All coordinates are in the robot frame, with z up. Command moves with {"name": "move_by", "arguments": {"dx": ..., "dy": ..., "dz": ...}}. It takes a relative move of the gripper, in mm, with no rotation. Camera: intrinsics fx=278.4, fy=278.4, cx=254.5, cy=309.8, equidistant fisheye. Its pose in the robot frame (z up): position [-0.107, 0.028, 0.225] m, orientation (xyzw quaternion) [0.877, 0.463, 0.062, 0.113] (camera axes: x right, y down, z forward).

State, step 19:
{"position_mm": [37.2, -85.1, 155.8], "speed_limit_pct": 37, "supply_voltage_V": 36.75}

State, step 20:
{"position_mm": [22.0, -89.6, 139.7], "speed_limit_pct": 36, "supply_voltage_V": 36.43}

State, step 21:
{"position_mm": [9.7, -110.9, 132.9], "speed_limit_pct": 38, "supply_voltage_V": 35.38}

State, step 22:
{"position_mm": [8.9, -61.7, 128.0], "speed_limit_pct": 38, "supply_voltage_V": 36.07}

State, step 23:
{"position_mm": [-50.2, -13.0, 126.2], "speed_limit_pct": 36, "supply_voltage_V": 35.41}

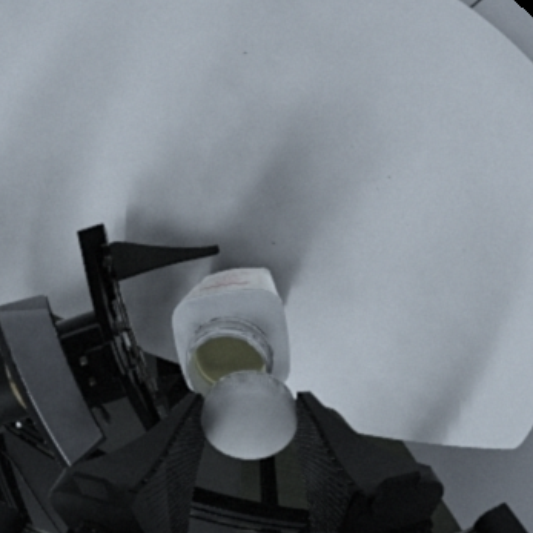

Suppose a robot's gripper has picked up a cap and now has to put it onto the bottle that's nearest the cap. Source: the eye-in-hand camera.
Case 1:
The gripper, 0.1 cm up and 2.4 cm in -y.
{"name": "move_by", "arguments": {"dx": 0.0, "dy": -24.0, "dz": 1.0}}
